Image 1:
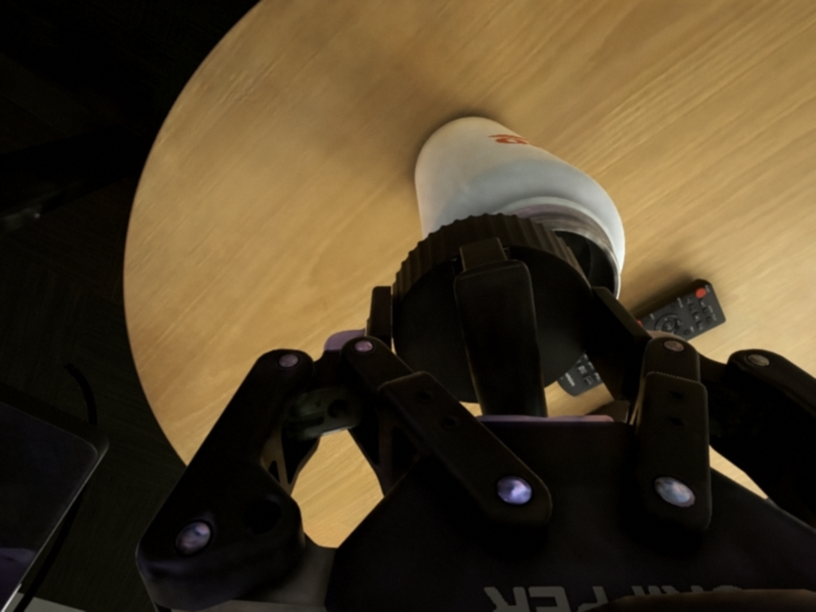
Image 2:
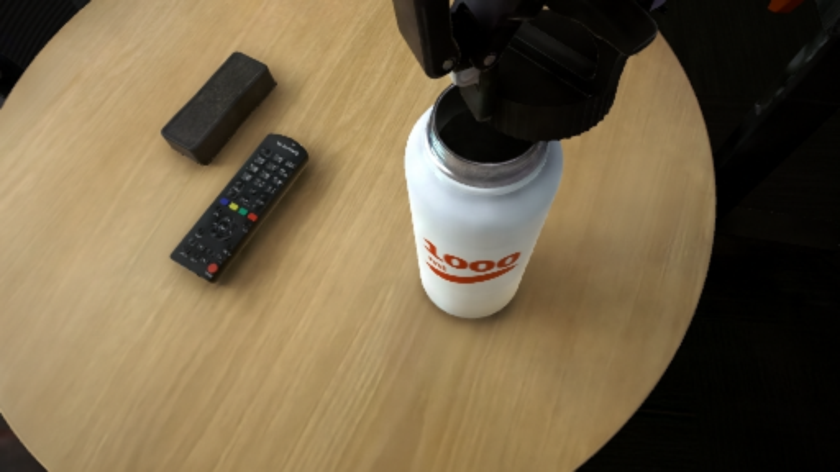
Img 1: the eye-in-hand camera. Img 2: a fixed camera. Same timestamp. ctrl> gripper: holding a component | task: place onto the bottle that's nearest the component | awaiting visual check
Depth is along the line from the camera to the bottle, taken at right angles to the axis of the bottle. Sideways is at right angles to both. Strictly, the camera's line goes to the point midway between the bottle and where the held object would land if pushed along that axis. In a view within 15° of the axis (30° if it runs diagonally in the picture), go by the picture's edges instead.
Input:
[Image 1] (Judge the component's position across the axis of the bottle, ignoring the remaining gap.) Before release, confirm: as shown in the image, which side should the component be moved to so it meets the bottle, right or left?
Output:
Right
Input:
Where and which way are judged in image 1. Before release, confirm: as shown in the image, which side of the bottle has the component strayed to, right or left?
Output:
Left
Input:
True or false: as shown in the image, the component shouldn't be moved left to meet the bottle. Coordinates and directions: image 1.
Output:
True
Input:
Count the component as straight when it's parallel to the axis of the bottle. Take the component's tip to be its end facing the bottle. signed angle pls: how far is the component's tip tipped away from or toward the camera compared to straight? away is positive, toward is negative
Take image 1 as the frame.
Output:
-8°
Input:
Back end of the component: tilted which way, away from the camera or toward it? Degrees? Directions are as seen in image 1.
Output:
Away from the camera, 8°
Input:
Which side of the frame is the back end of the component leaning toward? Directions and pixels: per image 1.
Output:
Left
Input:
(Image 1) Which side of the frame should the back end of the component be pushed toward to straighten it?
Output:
Right
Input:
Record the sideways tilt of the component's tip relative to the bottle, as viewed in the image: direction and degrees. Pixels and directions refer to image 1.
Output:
Right, 5°
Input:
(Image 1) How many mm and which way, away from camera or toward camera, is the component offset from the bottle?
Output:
17 mm toward the camera.
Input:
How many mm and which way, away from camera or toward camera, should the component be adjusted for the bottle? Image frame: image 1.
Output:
17 mm away from the camera.
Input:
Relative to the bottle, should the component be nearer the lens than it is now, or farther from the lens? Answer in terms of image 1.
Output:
Farther
